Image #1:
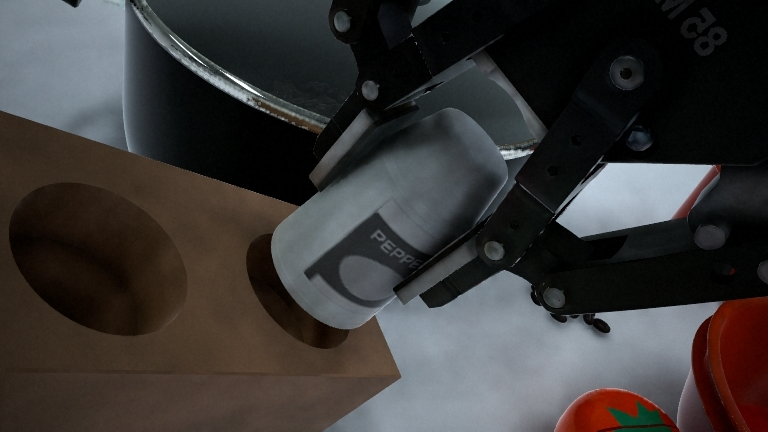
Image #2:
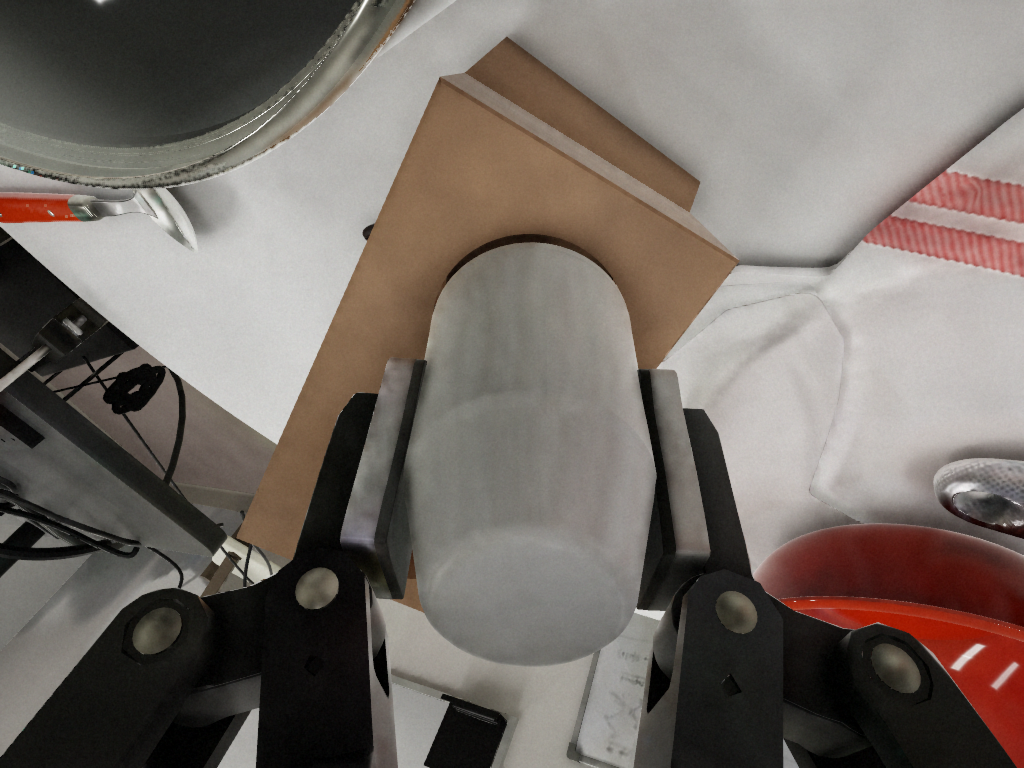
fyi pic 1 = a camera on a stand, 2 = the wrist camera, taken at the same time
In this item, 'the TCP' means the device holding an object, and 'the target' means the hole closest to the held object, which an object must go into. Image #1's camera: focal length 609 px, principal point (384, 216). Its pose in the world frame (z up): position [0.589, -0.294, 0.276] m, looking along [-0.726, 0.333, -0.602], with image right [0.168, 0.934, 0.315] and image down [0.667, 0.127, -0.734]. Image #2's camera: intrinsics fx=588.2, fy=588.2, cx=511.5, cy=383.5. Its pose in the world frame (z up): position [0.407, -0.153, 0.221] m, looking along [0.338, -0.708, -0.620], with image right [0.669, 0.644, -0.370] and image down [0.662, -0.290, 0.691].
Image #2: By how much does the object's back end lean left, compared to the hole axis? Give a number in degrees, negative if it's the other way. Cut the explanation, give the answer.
0
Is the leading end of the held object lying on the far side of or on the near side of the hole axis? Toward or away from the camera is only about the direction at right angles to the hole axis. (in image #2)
Near side
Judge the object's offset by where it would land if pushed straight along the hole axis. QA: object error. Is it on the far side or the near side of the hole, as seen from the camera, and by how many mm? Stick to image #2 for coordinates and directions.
Near side, 3 mm
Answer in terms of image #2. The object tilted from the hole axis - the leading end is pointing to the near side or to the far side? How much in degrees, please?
Near side, 5 degrees
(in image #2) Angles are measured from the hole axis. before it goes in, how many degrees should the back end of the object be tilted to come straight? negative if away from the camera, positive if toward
+5°
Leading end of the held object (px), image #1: (324, 271)
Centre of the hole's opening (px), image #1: (301, 288)
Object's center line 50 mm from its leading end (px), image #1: (428, 184)
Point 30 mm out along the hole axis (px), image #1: (362, 238)
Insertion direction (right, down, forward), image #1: [-0.71, 0.59, 0.38]
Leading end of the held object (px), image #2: (530, 336)
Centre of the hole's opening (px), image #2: (528, 330)
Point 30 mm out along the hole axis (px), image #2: (527, 391)
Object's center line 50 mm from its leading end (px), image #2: (528, 494)
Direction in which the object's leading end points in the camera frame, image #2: [0.03, -0.55, 0.83]
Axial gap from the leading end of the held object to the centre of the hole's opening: 1.0 cm
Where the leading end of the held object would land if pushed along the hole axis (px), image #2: (530, 320)
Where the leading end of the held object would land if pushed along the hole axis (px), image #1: (305, 287)
